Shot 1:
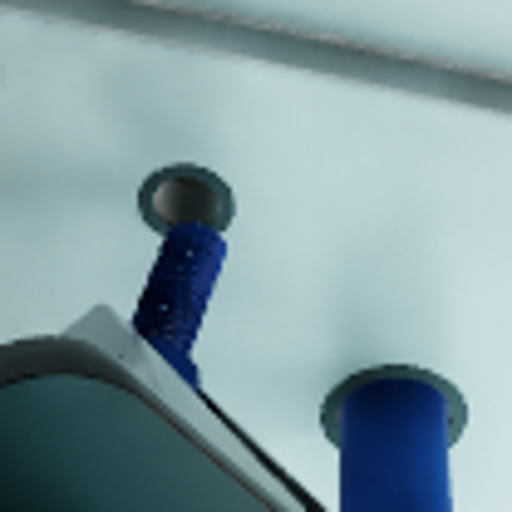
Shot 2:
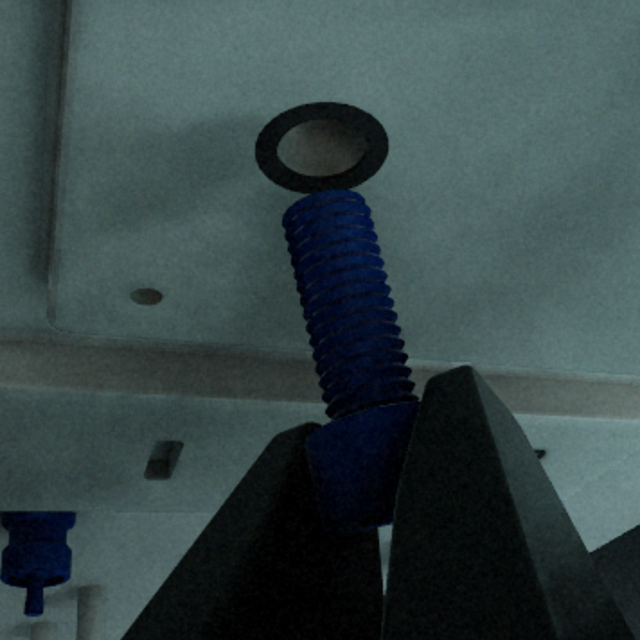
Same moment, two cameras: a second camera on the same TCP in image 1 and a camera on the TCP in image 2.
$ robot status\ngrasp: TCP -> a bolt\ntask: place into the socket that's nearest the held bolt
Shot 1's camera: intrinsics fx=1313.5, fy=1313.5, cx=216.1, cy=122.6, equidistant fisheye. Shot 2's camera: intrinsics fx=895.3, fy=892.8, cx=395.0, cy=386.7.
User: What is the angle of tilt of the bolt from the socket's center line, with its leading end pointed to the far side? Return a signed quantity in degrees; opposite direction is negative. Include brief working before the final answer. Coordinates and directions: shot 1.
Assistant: Leading end at [196, 243]
10 mm back along its center line: [174, 301]
If it were straight, that would be at [188, 294]
The difference has a component of 10.7 px to the far side
At about 6.2 px/mm, that's 10.7 / 6.2 = 1.7 mm
Its tail end leans asin(1.7 / 10) = 10° that way, so its leading end points to the near side
Answer: -10
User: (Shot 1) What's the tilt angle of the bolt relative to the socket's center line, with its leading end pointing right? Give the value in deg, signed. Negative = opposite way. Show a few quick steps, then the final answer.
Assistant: Leading end at [196, 243]
10 mm back along its center line: [174, 301]
If it were straight, that would be at [188, 294]
The difference has a component of 12.7 px left
At about 8.26 px/mm, that's 12.7 / 8.26 = 1.5 mm
Its tail end leans asin(1.5 / 10) = 9° that way, so its leading end points right
Answer: 9
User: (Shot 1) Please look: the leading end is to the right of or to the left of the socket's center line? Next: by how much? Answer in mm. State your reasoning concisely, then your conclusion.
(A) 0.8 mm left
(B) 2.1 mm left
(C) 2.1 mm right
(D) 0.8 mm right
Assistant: Leading end at [196, 243], socket at [186, 204]
Gap along the axis ≈ 9.2 mm
Pushed straight in, it lands at [203, 200]
Its miss has a component of 15.7 px right
Scale that way ≈ 7.55 px/mm
Offset = 15.7 / 7.55 = 2.1 mm
Answer: C
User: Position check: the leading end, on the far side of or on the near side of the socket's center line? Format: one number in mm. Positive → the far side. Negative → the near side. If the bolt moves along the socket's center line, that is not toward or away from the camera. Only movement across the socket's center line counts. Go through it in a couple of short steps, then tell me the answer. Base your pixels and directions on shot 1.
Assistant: Shot 1: leading end at [196, 243], socket at [186, 204]
Shot 2: leading end at [325, 212], socket at [322, 151]
Let g be the gap along the axis, d the offset away from shot 1's camera, and s the offset to the right in shot 1
s ≈ 2.1 mm
In shot 1 it looks 4.7 mm out along the axis: 0.6 g + 0.8 d - 0.01 s = 4.7
In shot 2 it looks -0.4 mm across the axis (right is positive): 0.95 d + 0.32 s = -0.4
Solving: g = 9.4 mm, d = -1.1 mm
Answer: -1.1
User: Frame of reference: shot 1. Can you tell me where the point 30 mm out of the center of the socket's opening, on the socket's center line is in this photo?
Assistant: [159, 359]
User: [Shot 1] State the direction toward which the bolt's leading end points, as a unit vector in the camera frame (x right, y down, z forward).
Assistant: [0.26, -0.65, 0.72]
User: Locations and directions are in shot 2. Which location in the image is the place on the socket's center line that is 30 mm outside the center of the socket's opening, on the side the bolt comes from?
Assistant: [353, 429]
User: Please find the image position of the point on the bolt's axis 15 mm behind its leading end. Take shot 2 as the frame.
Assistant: [362, 365]
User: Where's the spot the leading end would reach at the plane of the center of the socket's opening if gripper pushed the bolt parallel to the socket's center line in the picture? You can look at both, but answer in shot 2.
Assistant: [316, 135]
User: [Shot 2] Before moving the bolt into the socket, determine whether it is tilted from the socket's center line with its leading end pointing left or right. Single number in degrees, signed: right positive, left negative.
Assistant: -7
